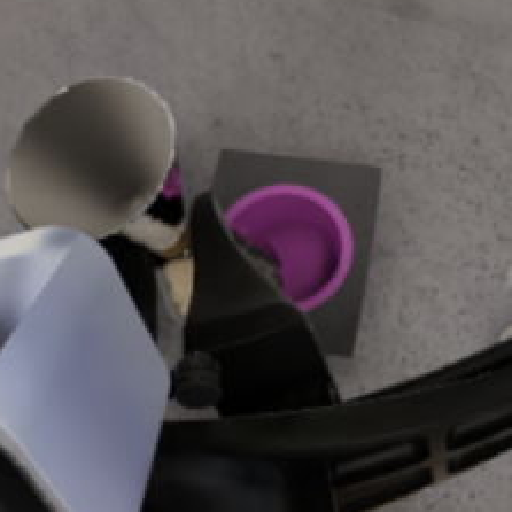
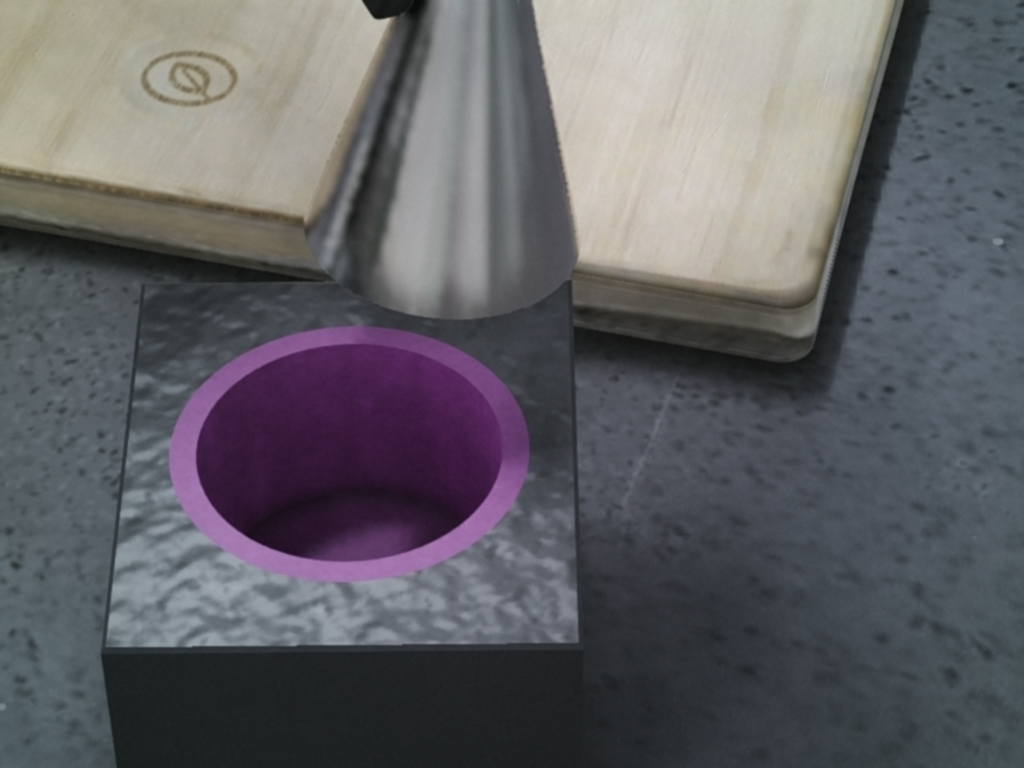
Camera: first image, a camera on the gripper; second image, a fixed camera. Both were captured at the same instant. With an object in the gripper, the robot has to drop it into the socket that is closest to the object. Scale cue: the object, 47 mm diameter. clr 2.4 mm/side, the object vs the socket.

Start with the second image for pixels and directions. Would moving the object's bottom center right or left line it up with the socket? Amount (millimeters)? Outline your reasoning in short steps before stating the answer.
Bottom at (442, 232), socket at (349, 449)
Gap along the axis ≈ 25.2 mm
Pushed straight in, it lands at (445, 340)
Its miss has a component of 100.2 px right
Scale that way ≈ 5.83 px/mm
Offset = 100.2 / 5.83 = 17.2 mm
Final answer: left, 17.2 mm
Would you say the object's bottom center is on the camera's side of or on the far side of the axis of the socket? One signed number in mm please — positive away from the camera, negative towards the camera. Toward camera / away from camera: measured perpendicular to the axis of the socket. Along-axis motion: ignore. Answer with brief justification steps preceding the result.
The second image: bottom at (442, 232), socket at (349, 449)
The first image: bottom at (222, 282), socket at (281, 247)
Let g be the gap along the axis, d the offset away from the second image's camera, and s the offset to the right in the second image
s ≈ 17.2 mm
In the second image it looks 35.7 mm out along the axis: 0.71 g + 0.71 d - 0.02 s = 35.7
In the first image it looks -9.5 mm out along the axis: 0.34 g - 0.89 d + 0.29 s = -9.5
Solving: g = 25.0 mm, d = 25.8 mm
Final answer: 25.8
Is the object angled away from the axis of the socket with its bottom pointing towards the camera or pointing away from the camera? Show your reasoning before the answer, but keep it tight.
If it were straight, the object would be seen about 49° from end-on
It's seen about 52° from end-on
Its tail end leans 52 - 49 = 3° away from the camera, so its bottom points towards the camera
Final answer: towards
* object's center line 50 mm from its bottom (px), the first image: (179, 244)
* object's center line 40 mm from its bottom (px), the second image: (463, 36)
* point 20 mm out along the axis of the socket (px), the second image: (344, 363)
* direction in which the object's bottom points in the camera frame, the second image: [-0.10, 0.76, 0.64]
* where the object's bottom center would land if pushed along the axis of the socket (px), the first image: (230, 298)
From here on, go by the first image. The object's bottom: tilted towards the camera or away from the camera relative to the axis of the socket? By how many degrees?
0 degrees
